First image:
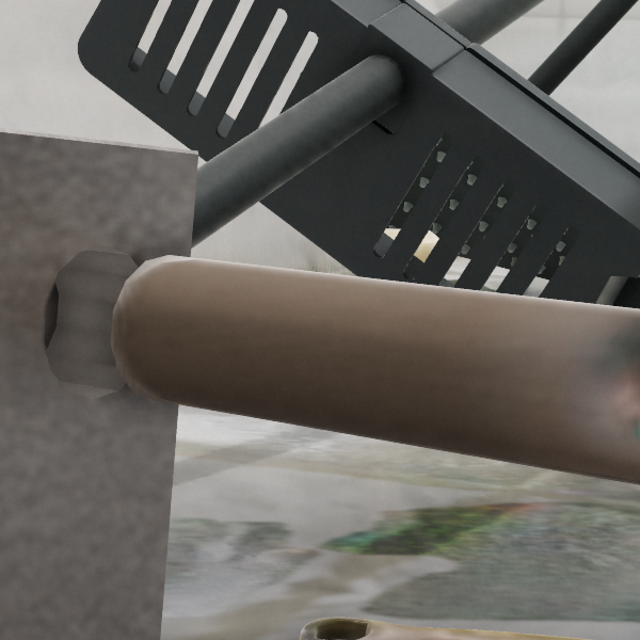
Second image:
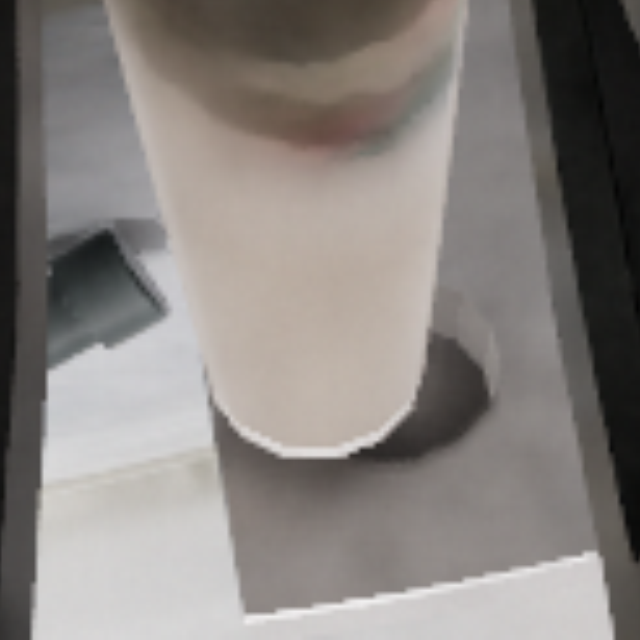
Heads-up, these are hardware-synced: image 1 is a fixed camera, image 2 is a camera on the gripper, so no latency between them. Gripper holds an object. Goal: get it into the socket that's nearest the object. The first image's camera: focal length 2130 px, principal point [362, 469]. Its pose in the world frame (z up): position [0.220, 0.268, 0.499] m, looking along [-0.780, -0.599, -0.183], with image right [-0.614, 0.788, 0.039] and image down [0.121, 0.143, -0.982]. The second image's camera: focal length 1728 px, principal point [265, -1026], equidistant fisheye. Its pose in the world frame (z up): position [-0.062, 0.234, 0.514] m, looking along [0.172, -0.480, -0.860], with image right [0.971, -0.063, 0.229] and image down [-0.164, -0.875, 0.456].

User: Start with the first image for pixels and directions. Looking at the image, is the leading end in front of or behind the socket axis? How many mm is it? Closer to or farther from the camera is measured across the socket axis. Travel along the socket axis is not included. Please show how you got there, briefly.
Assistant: The first image: leading end at [161, 328], socket at [99, 322]
The second image: leading end at [315, 365], socket at [389, 367]
Let g be the gap along the axis, d the offset away from the first image's camera, and s the offset downward in the first image
s ≈ -0.6 mm
In the first image it looks 11.0 mm out along the axis: 0.72 g + 0.7 d = 11.0
In the second image it looks -8.8 mm across the axis (right is positive): -1.0 d - 0.08 s = -8.8
Solving: g = 6.7 mm, d = 8.8 mm
=> 8.8 mm behind
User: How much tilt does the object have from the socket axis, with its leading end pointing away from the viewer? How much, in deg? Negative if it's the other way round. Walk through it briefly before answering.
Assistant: Leading end at [161, 328]
50 mm back along its center line: [386, 359]
If it were straight, that would be at [385, 359]
The difference has a component of 1.2 px away from the viewer
At about 3.65 px/mm, that's 1.2 / 3.65 = 0.3 mm
Its tail end leans asin(0.3 / 50) = 0° that way
=> 0
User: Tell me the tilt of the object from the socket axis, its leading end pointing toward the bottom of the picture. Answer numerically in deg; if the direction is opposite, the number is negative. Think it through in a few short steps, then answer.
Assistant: Leading end at [161, 328]
50 mm back along its center line: [386, 359]
If it were straight, that would be at [385, 359]
The difference has a component of 0.6 px toward the top of the picture
At about 6.12 px/mm, that's 0.6 / 6.12 = 0.1 mm
Its tail end leans asin(0.1 / 50) = 0° that way
=> 0
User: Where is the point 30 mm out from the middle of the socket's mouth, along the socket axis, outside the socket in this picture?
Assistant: [226, 340]
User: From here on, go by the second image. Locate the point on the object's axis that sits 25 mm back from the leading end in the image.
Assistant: [305, 312]
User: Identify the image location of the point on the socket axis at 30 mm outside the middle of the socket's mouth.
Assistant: [387, 303]
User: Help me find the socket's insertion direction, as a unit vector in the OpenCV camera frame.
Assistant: [0.06, 0.87, 0.48]
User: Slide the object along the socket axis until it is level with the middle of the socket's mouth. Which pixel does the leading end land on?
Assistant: [318, 378]
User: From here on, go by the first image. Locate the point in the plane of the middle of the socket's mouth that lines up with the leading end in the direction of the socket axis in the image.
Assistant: [134, 324]
